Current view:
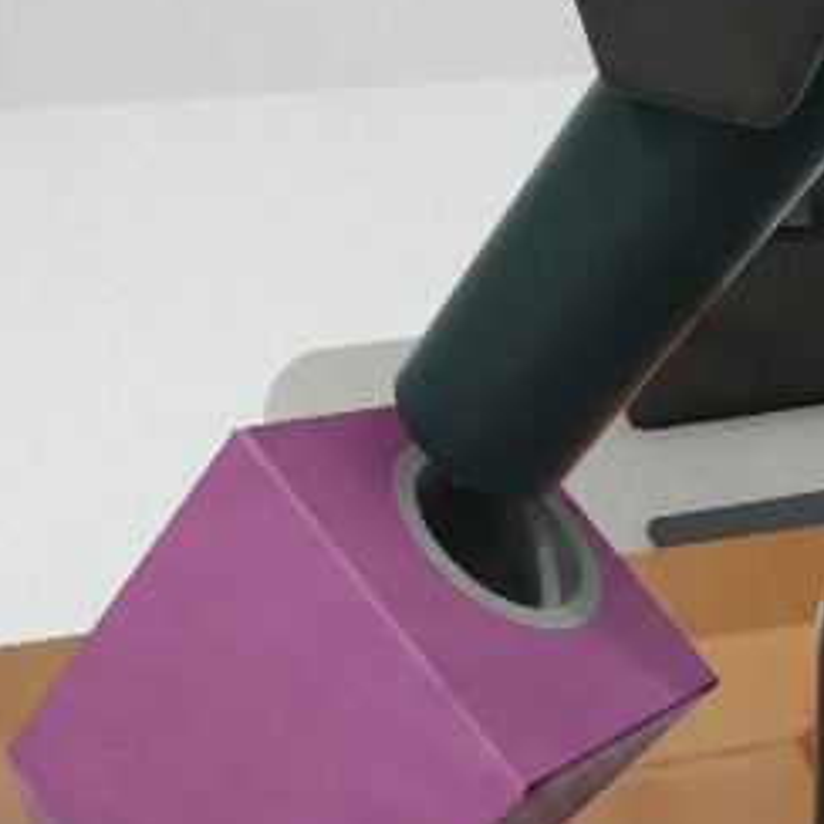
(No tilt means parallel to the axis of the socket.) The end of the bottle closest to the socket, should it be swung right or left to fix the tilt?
It should be swung left.

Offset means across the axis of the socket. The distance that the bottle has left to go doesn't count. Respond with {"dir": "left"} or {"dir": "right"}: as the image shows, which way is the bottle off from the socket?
{"dir": "left"}

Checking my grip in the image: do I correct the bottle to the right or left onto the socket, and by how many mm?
Right, 8 mm

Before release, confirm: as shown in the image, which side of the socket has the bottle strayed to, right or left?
Left

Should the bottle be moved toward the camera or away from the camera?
toward the camera

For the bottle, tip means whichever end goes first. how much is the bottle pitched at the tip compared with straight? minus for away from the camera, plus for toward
-8°
